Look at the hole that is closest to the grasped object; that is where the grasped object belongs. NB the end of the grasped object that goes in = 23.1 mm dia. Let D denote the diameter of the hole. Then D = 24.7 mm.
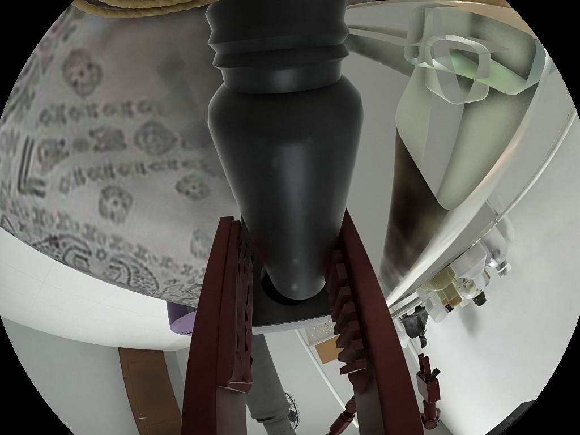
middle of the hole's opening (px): [289, 277]
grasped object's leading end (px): [299, 273]
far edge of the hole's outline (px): [298, 254]
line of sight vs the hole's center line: 24 degrees
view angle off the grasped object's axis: 20 degrees
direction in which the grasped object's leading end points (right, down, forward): [0.06, 0.57, 0.82]
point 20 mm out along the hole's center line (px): [296, 255]
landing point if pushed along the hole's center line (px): [297, 277]
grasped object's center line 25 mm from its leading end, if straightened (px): [312, 241]
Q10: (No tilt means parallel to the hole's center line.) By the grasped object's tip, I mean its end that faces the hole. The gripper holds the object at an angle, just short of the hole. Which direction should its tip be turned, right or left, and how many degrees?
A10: Left, 9 degrees
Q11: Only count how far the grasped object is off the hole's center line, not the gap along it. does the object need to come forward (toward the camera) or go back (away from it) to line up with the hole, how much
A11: forward, 1.4 mm
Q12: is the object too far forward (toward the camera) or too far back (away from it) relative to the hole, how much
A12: too far back, 1.4 mm
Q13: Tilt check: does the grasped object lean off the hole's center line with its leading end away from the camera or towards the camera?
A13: away
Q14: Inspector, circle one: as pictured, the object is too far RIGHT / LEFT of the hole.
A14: Right
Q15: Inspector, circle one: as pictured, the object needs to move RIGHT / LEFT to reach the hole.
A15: Left
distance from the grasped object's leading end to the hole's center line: 3.6 mm
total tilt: 12 degrees
